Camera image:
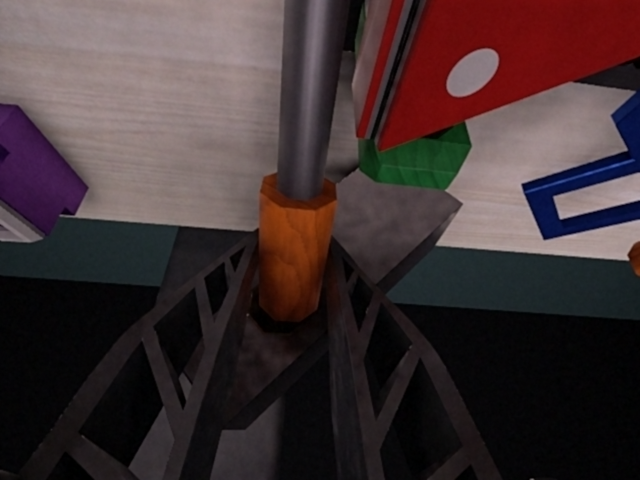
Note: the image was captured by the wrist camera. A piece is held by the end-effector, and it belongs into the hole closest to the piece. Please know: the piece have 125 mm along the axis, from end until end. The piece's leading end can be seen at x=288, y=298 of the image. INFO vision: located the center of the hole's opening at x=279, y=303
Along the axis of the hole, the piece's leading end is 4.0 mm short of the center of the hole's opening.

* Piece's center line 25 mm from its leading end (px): x=295, y=234
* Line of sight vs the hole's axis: 20°
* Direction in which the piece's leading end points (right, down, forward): [-0.12, 0.76, 0.64]
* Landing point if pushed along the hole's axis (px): x=289, y=302
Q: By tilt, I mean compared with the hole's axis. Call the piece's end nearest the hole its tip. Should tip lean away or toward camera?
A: away
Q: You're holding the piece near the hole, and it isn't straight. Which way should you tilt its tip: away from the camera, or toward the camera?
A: away
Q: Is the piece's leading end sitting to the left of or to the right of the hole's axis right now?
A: Right
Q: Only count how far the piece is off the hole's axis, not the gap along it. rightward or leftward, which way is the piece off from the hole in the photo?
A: rightward
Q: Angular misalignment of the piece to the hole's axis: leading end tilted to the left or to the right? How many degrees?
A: Left, 10°
